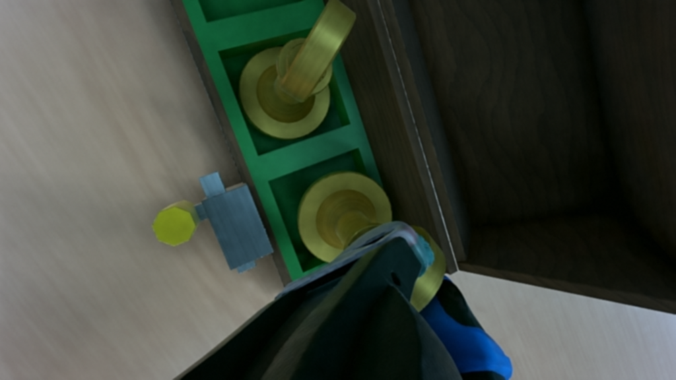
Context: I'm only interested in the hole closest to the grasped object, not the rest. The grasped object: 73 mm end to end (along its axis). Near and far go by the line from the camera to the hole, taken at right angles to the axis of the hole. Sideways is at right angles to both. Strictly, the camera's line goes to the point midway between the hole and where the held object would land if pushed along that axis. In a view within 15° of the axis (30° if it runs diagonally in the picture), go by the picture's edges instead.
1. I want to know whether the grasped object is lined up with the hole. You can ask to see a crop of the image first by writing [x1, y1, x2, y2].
[190, 30, 500, 340]
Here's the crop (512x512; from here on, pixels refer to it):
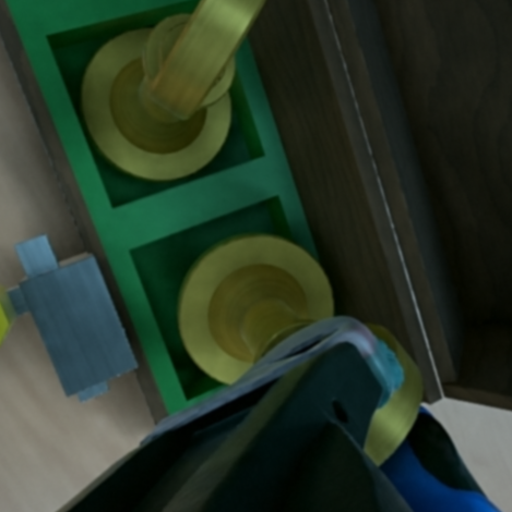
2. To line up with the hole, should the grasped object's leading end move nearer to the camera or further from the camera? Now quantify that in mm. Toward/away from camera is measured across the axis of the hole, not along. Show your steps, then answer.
Leading end at (253, 308), hole at (233, 296)
Gap along the axis ≈ 5.8 mm
Pushed straight in, it lands at (247, 305)
Its miss has a component of 16.1 px further from the camera
Scale that way ≈ 3.5 px/mm
Offset = 16.1 / 3.5 = 4.6 mm
So: Nearer, 4.6 mm
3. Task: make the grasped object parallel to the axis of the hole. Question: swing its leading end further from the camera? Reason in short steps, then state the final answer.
Leading end at (253, 308)
50 mm back along its center line: (312, 380)
If it were straight, that would be at (346, 348)
The difference has a component of 17.4 px nearer to the camera
At about 5.13 px/mm, that's 17.4 / 5.13 = 3.4 mm
Its back end leans asin(3.4 / 50) = 4° that way, so its leading end points further from the camera
So: No
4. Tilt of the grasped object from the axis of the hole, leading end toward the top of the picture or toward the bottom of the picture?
Up
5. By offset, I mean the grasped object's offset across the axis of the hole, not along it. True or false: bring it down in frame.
False
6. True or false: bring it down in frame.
False
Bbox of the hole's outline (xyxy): [127, 193, 326, 402]
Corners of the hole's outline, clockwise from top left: (127, 249), (278, 193), (326, 337), (186, 402)
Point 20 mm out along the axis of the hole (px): (257, 306)
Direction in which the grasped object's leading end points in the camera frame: [-0.18, -0.17, 0.97]
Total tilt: 9 degrees
